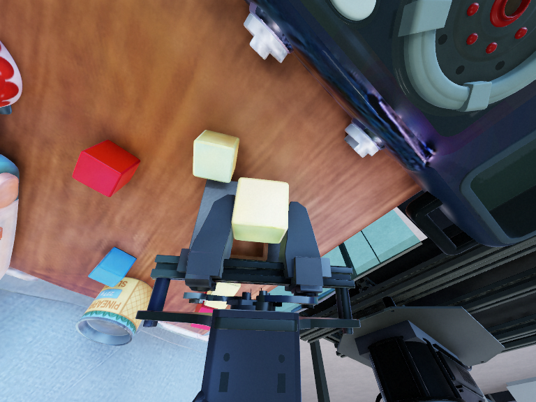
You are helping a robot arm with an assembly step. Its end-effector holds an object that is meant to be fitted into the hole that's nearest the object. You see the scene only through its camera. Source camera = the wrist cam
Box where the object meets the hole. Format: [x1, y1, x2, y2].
[190, 160, 320, 290]
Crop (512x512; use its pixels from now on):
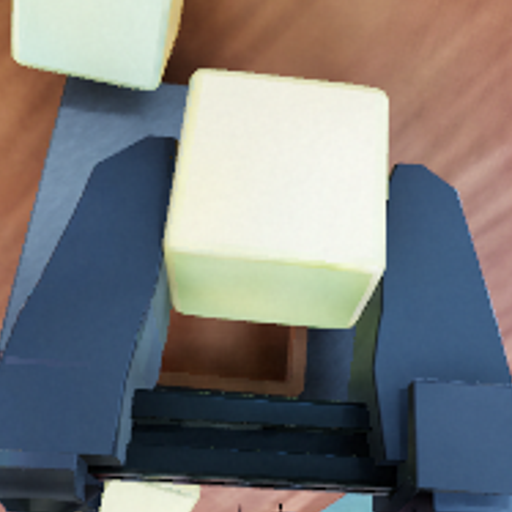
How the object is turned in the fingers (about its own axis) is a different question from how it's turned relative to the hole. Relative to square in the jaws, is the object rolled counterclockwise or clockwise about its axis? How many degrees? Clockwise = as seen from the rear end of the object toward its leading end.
2° clockwise
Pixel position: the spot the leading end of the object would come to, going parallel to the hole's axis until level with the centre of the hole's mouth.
(266, 277)
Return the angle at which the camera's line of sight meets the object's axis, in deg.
23
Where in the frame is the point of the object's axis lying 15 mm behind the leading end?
(276, 204)
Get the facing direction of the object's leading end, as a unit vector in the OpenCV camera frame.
[-0.09, 0.47, 0.88]
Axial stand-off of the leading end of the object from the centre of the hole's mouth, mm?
17.6 mm
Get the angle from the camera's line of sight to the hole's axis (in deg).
20
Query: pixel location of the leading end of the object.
(271, 241)
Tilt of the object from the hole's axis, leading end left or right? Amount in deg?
0°
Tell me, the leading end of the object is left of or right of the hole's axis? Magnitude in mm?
10.4 mm right
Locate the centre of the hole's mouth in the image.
(210, 288)
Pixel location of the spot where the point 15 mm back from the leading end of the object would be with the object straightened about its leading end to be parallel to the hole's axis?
(276, 202)
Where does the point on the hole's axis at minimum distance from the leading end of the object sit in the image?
(209, 252)
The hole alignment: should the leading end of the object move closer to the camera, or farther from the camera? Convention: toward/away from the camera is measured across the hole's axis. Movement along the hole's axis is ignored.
Closer
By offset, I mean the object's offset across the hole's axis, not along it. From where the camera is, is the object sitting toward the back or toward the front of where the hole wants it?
back
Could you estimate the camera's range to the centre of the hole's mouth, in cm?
15.0 cm
